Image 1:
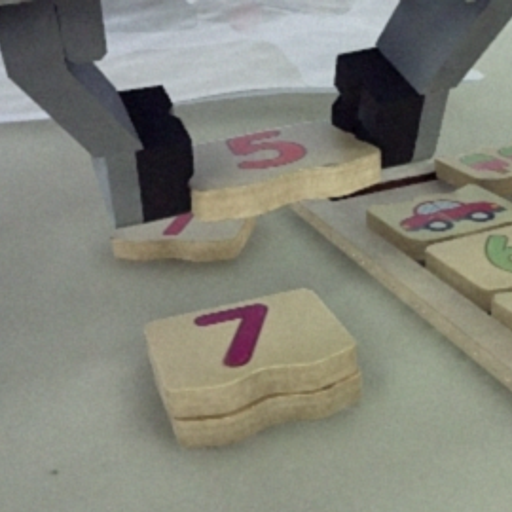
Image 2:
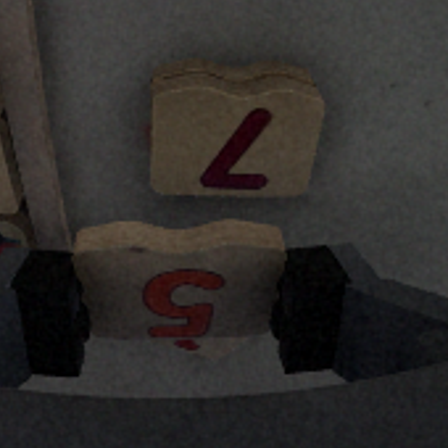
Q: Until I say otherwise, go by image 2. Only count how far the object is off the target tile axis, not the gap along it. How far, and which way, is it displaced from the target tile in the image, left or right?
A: 12.5 mm left
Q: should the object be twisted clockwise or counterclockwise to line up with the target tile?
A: clockwise
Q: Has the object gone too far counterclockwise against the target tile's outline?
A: Yes
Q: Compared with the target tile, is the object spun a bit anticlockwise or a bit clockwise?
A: anticlockwise
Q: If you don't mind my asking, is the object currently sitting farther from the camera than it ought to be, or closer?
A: farther
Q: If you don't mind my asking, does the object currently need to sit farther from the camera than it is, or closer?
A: closer
